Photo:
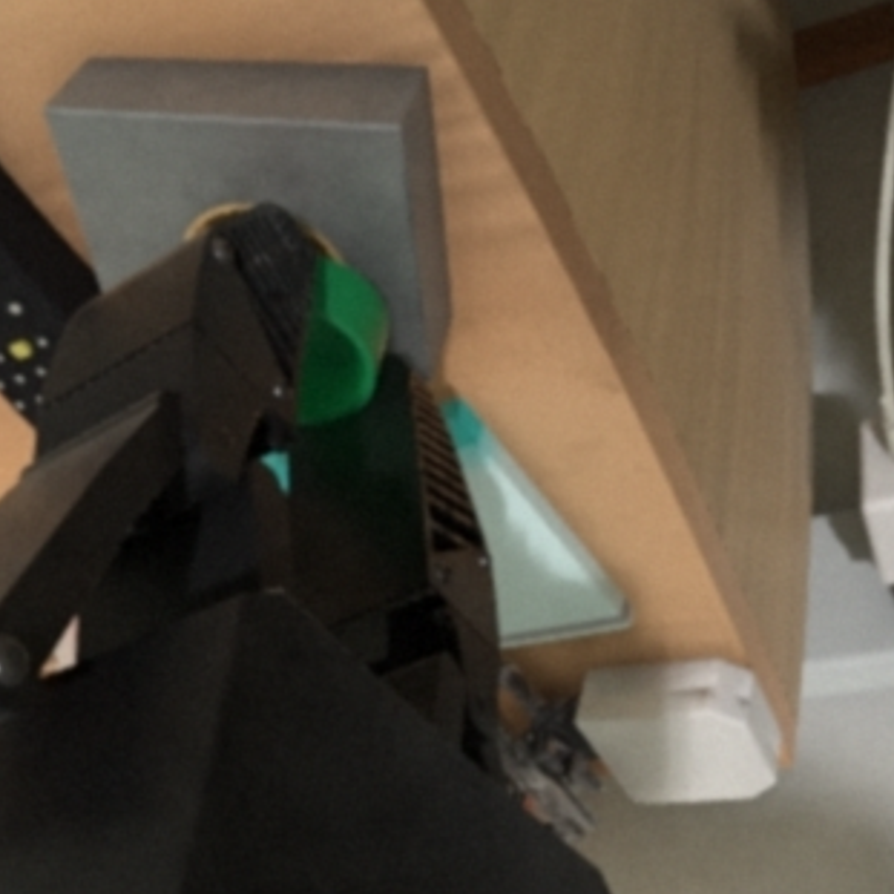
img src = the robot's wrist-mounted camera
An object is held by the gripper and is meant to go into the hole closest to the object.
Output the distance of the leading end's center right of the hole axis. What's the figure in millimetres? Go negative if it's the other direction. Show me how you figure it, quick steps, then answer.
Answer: Leading end at [310, 311], hole at [266, 276]
Gap along the axis ≈ 4.7 mm
Pushed straight in, it lands at [318, 295]
Its miss has a component of 55.2 px right
Scale that way ≈ 5.17 px/mm
Offset = 55.2 / 5.17 = 10.7 mm
Answer: 10.7
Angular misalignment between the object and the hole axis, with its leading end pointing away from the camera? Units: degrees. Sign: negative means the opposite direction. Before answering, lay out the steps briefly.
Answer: If it were straight, the object would be seen about 47° from end-on
It's seen about 43° from end-on
Its rear end leans 47 - 43 = 4° towards the camera, so its leading end points away from the camera
Answer: 4
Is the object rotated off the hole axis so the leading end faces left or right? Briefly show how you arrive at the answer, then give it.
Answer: Leading end at [310, 311]
10 mm back along its center line: [298, 346]
If it were straight, that would be at [293, 348]
The difference has a component of 3.7 px right
At about 5.46 px/mm, that's 3.7 / 5.46 = 0.7 mm
Its rear end leans asin(0.7 / 10) = 4° that way, so its leading end points left
Answer: left
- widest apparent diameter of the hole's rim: 167 px
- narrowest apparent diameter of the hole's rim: 114 px
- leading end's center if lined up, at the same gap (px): [257, 292]
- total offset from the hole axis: 10.9 mm
